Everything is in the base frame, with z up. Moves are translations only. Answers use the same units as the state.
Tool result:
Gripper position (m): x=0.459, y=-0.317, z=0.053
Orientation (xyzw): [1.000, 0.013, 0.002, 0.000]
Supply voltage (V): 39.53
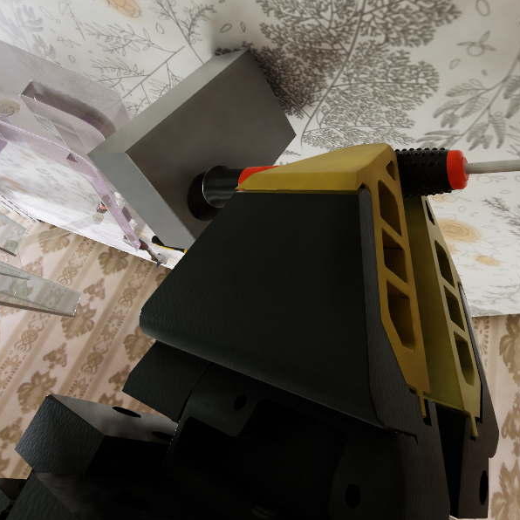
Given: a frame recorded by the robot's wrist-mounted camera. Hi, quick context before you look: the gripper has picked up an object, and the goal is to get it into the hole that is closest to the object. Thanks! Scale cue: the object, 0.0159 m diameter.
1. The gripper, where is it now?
x=0.459, y=-0.317, z=0.053

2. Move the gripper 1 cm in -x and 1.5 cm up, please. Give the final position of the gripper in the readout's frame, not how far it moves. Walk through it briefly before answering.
Now at x=0.459, y=-0.317, z=0.053
Move by x=-0.010, y=0.000, z=0.015
x: 0.459 - 0.010 = 0.449
y: -0.317 + 0.000 = -0.317
z: 0.053 + 0.015 = 0.068
Answer: x=0.449, y=-0.317, z=0.068

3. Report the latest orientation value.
[1.000, 0.013, 0.002, 0.000]
